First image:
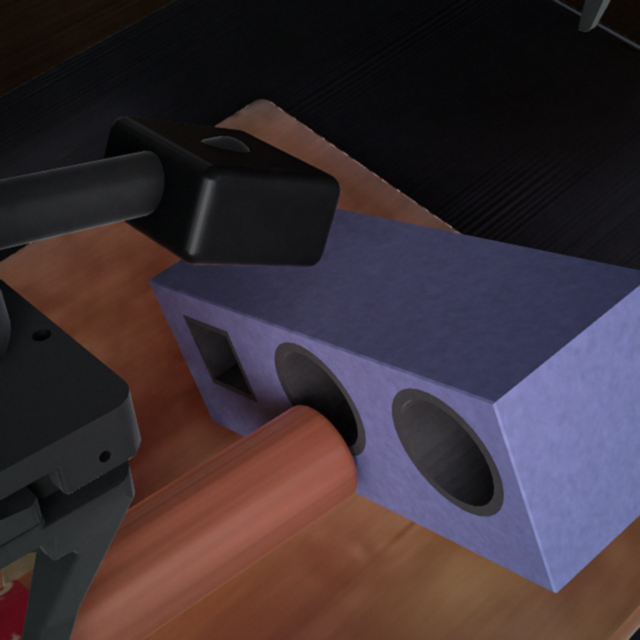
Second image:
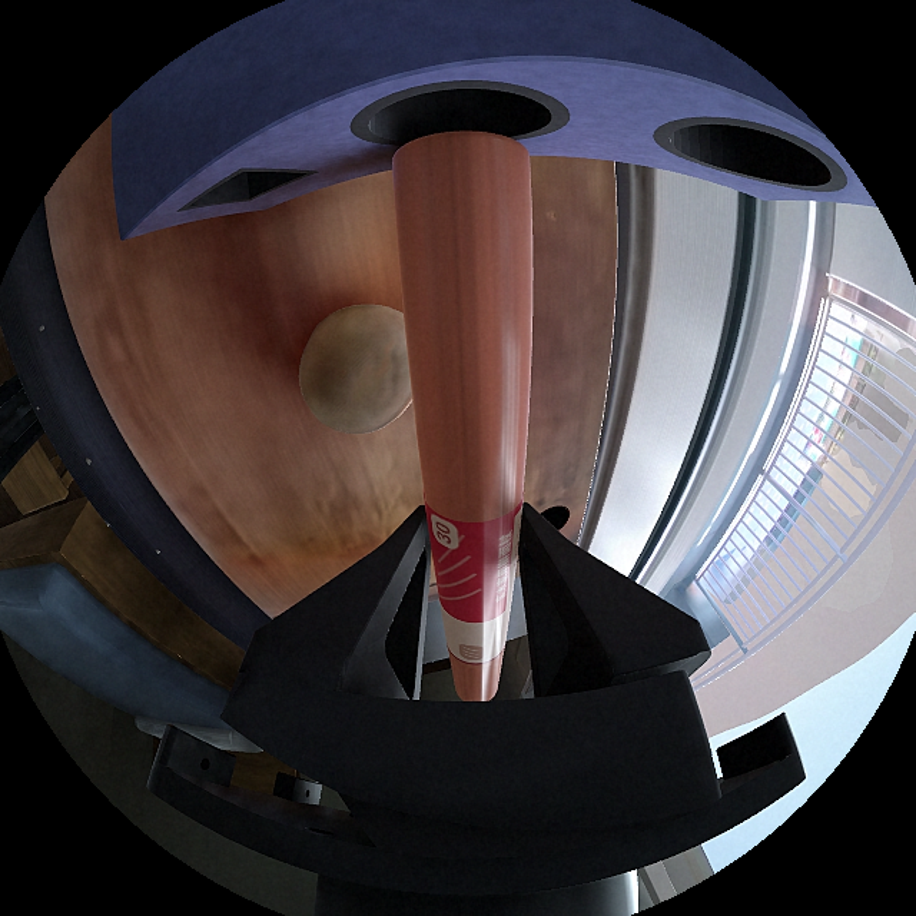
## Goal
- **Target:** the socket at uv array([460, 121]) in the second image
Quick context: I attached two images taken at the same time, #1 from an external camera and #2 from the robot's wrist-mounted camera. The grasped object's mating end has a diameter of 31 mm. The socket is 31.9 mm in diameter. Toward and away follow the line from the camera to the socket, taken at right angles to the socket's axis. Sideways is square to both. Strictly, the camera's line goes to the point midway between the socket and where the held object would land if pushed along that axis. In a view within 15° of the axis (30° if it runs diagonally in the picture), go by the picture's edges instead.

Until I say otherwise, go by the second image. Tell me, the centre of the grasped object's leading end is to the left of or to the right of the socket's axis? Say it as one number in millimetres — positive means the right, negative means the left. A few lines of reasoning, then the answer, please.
Leading end at (460, 151), socket at (460, 121)
Gap along the axis ≈ 1.7 mm
Pushed straight in, it lands at (460, 145)
Its miss has a component of 2.0 px to the left
Scale that way ≈ 4.97 px/mm
Offset = 2.0 / 4.97 = 0.4 mm
Answer: -0.4
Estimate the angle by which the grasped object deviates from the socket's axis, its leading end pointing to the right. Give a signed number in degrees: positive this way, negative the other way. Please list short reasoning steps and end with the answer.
Leading end at (460, 151)
50 mm back along its center line: (469, 347)
If it were straight, that would be at (472, 342)
The difference has a component of 2.9 px to the left
At about 3.9 px/mm, that's 2.9 / 3.9 = 0.7 mm
Its rear end leans asin(0.7 / 50) = 1° that way, so its leading end points to the right
Answer: 1
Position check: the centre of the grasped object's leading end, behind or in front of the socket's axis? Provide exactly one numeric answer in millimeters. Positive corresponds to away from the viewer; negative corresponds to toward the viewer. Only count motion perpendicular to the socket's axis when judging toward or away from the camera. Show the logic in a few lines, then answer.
The second image: leading end at (460, 151), socket at (460, 121)
The first image: leading end at (325, 449), socket at (318, 399)
Let g be the gap along the axis, d the offset away from the second image's camera, and s the offset to the right in the second image
s ≈ -0.4 mm
In the second image it looks 8.0 mm out along the axis: 0.94 g + 0.33 d = 8.0
In the first image it looks 12.7 mm across the axis (down is positive): 0.68 d + 0.73 s = 12.7
Solving: g = 1.8 mm, d = 19.1 mm
Answer: 19.1
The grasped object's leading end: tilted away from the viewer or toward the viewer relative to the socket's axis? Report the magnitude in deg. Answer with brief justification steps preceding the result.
If it were straight, the grasped object would be seen about 76° from end-on
It's seen about 71° from end-on
Its rear end leans 76 - 71 = 5° toward the viewer, so its leading end points away from the viewer
Answer: 5° away
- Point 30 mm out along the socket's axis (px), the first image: (237, 460)
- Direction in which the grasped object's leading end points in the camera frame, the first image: [0.76, -0.45, 0.47]
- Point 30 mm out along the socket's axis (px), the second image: (470, 268)
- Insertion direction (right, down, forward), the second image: [-0.06, -0.79, -0.61]
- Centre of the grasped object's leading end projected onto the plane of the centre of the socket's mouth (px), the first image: (329, 446)
